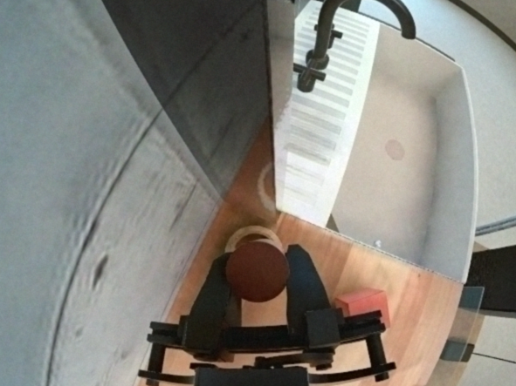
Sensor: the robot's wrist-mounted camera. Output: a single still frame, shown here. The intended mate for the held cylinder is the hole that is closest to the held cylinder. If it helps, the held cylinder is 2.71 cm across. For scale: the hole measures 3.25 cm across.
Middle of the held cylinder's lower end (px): (263, 259)
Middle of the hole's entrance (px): (253, 254)
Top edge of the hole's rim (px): (254, 230)
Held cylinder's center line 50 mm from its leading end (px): (257, 272)
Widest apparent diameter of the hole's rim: 48 px
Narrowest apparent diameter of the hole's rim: 47 px
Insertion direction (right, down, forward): [0.02, 0.31, 0.95]
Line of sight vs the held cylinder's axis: 7.1°
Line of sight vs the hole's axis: 2.9°

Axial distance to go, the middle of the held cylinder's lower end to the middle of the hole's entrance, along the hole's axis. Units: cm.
Can't tell exactly when looking along the axis: about 0.2 to 1.9 cm. A look from the side would settle it.
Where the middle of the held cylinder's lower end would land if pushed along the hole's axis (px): (264, 259)

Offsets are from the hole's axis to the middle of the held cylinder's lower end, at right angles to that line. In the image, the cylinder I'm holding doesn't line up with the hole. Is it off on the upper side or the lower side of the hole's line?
lower

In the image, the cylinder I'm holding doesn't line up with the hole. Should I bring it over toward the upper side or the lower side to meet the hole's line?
upper

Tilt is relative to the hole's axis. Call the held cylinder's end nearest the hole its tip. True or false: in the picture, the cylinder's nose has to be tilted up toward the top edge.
False
